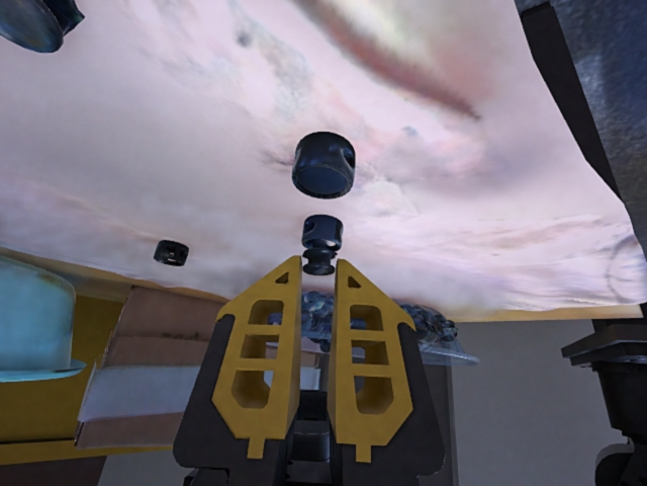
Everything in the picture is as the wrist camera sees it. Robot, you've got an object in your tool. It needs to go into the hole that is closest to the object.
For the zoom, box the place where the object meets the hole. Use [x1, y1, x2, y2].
[280, 200, 390, 310]
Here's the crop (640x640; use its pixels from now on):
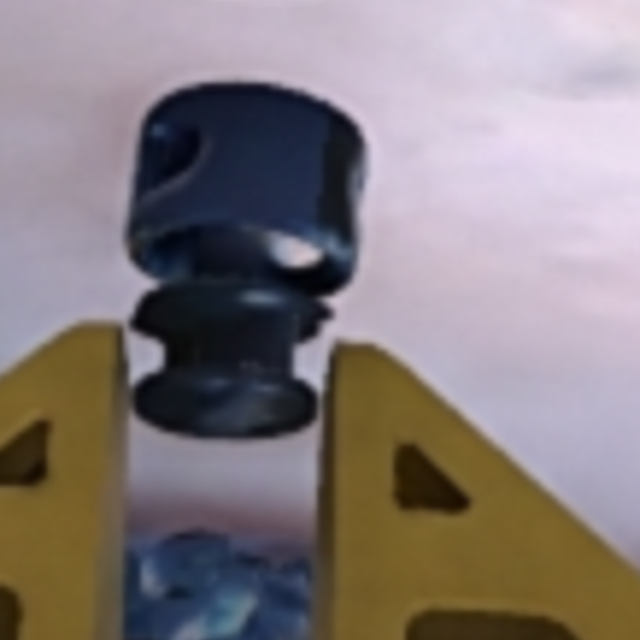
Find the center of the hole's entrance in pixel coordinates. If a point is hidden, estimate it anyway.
[239, 265]
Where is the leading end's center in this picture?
[229, 310]
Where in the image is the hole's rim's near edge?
[244, 227]
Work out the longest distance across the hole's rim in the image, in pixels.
192 px
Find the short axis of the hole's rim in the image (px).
73 px
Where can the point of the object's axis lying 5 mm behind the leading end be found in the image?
[226, 378]
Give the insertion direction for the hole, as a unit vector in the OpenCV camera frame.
[0.10, -0.92, 0.38]
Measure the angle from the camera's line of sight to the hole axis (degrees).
68°
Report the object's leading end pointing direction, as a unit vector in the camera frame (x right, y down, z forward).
[0.04, -0.92, 0.39]
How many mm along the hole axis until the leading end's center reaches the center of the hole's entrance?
2.2 mm
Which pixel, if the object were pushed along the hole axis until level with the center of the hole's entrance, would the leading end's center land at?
[232, 281]
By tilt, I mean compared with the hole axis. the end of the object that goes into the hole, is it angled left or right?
left
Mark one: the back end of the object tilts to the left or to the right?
right
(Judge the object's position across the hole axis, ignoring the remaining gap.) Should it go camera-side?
Yes.
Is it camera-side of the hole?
No.
